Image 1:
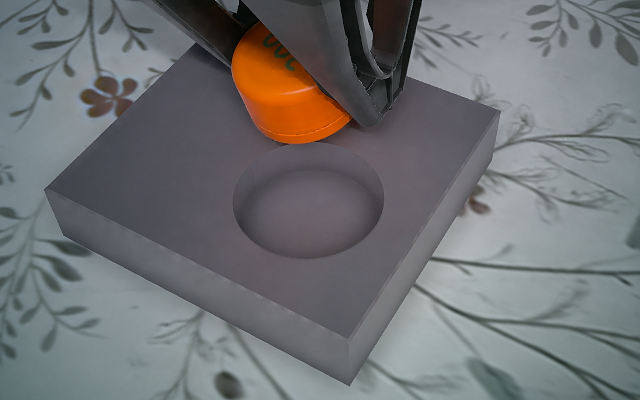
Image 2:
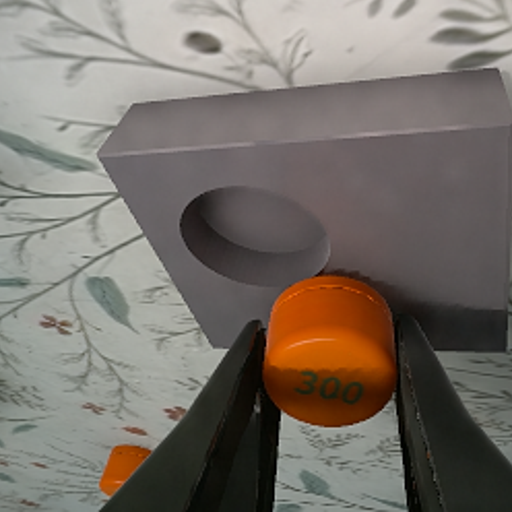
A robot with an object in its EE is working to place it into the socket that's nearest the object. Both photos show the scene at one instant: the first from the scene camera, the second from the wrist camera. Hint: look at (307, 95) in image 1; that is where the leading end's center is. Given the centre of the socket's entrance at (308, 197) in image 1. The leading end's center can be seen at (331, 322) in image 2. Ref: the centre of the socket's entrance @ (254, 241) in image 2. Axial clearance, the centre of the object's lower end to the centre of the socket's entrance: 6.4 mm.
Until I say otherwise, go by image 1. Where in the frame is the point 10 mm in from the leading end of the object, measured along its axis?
(296, 70)
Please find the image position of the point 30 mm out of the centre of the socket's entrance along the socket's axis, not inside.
(302, 106)
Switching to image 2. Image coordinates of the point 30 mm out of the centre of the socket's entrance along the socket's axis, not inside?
(218, 367)
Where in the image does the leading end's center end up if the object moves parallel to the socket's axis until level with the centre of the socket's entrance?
(333, 299)
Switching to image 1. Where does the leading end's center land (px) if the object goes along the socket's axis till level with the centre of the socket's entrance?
(308, 113)
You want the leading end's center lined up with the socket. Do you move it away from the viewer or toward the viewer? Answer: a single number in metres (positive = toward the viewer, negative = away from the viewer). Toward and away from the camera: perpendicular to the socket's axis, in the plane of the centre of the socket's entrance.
0.0282
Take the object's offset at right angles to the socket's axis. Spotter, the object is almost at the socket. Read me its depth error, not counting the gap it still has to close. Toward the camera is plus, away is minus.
-28.2 mm
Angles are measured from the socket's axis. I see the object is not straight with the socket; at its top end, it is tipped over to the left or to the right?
It is tipped to the left.
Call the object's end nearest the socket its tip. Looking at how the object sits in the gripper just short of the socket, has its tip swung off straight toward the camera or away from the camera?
Its tip has swung 6.3° away from the camera.
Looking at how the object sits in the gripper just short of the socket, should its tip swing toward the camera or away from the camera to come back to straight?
Its tip should swing 6.3° toward the camera.
